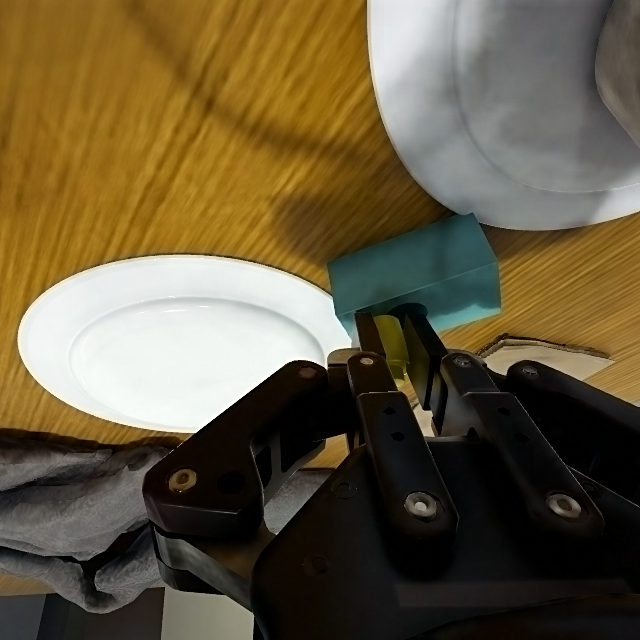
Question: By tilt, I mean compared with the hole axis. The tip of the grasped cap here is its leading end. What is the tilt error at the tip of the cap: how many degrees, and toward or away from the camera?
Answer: 4° toward the camera
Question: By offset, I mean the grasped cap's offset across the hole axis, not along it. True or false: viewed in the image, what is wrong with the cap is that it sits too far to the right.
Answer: False
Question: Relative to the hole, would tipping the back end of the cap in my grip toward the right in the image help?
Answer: Yes
